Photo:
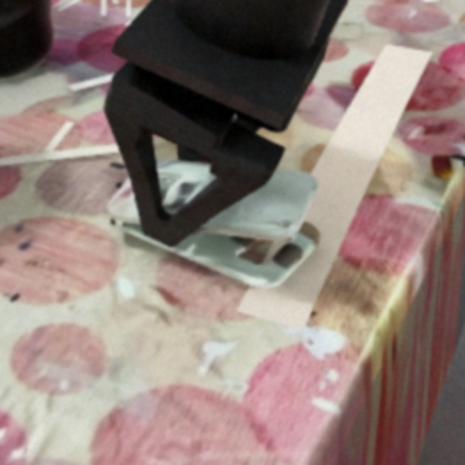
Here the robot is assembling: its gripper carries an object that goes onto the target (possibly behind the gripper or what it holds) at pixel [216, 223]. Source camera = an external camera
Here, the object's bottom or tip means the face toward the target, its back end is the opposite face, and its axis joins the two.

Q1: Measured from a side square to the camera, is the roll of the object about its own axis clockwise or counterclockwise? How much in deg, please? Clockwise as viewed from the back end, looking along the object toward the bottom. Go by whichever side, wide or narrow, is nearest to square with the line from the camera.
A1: 23° clockwise
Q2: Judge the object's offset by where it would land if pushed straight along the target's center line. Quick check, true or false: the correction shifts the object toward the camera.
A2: False
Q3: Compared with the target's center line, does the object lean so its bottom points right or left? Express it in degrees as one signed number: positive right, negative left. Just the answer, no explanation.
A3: 7
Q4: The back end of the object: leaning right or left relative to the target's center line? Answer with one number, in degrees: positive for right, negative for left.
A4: -7
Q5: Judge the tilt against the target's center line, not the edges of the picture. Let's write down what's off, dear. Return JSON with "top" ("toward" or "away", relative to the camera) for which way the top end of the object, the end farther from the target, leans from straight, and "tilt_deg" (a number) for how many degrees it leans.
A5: {"top": "away", "tilt_deg": 3}
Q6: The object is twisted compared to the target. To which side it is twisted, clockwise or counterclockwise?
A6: Counterclockwise
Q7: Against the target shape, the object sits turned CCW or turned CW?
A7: CCW
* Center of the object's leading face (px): [212, 201]
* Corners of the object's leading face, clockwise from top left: [144, 164], [323, 181], [293, 244], [100, 220]
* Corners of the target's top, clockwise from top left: [106, 217], [168, 168], [329, 228], [272, 288]
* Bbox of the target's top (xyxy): [106, 168, 329, 288]
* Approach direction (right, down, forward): [0.03, 0.92, 0.40]
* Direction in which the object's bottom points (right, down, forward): [0.15, 0.93, 0.33]
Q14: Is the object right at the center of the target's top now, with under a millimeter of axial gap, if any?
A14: No
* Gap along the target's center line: 15 mm
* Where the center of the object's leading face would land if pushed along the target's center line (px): [212, 230]
